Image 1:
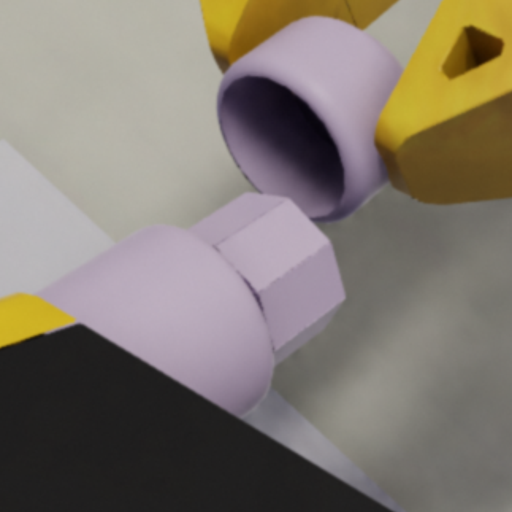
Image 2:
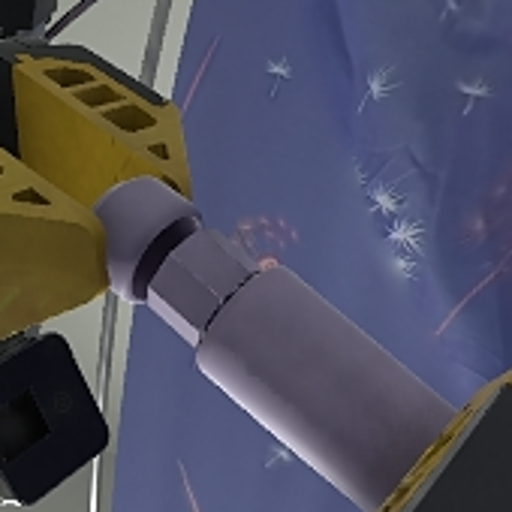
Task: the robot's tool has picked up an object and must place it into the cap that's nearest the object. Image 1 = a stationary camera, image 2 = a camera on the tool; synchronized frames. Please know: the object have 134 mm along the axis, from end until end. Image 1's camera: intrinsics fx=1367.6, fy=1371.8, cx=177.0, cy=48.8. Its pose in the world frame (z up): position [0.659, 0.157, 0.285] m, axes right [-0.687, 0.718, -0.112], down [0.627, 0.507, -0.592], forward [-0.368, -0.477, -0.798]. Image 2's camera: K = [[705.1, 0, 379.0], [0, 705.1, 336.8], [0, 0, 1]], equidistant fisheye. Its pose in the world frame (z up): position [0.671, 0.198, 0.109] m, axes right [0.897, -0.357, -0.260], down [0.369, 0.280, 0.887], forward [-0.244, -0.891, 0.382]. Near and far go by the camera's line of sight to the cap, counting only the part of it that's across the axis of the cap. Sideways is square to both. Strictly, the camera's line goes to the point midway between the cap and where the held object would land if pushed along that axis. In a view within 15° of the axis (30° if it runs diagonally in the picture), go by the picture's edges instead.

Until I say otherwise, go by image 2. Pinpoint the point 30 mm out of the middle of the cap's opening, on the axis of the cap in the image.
(294, 354)
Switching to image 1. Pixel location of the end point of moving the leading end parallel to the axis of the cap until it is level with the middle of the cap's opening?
(331, 221)
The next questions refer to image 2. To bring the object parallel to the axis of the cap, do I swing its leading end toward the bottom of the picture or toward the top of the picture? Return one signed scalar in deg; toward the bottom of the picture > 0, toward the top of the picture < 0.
4
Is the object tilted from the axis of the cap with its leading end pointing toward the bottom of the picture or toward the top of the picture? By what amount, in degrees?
4° up
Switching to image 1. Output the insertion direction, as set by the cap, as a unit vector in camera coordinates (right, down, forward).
[0.69, -0.46, 0.55]
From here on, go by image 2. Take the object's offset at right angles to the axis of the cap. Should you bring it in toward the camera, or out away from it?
Out away from it
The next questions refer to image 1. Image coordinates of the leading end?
(285, 260)
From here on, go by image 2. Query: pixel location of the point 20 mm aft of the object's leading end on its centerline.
(271, 344)
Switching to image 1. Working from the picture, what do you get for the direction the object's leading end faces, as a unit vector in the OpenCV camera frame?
[0.71, -0.36, 0.60]
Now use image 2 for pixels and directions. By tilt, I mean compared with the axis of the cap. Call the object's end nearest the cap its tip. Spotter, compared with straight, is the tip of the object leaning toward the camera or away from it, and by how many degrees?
Toward the camera, 5°
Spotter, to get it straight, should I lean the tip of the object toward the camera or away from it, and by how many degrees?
Away from the camera, 5°
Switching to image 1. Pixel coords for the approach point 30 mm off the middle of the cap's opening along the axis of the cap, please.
(85, 297)
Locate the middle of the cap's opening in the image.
(280, 147)
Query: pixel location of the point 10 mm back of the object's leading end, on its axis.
(221, 303)
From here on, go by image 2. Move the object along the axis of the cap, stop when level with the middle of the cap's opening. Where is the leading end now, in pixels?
(148, 241)
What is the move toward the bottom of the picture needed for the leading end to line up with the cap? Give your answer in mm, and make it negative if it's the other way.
0.4
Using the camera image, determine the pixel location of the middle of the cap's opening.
(167, 258)
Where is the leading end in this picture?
(181, 266)
